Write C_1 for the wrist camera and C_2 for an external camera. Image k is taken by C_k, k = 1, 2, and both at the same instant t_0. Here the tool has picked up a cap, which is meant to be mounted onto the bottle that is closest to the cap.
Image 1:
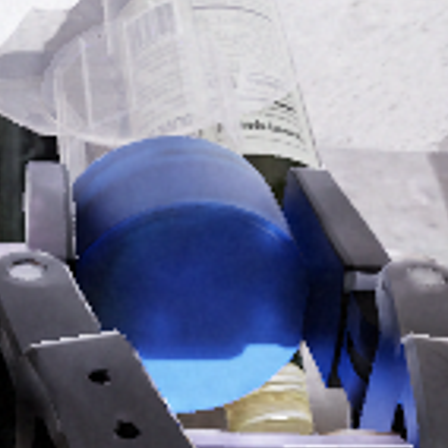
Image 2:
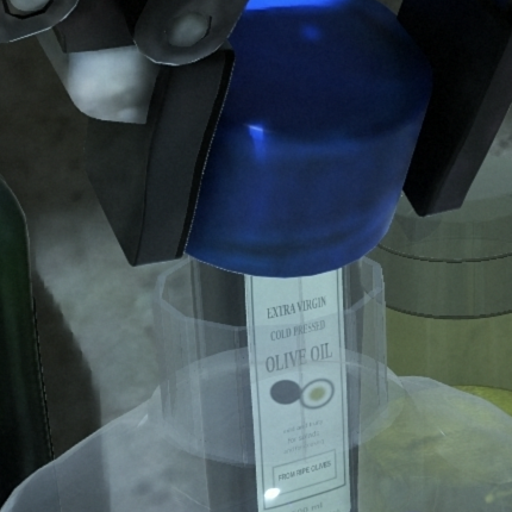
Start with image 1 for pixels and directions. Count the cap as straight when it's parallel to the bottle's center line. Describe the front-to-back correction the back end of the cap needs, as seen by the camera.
Leaning away from the camera
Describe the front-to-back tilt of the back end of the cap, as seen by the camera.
Leaning toward the camera
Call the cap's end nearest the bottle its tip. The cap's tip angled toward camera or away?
away
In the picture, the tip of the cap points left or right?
left
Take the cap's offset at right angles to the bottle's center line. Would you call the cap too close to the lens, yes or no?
No
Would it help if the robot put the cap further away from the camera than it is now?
No
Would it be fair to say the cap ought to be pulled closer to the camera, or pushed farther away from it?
pulled
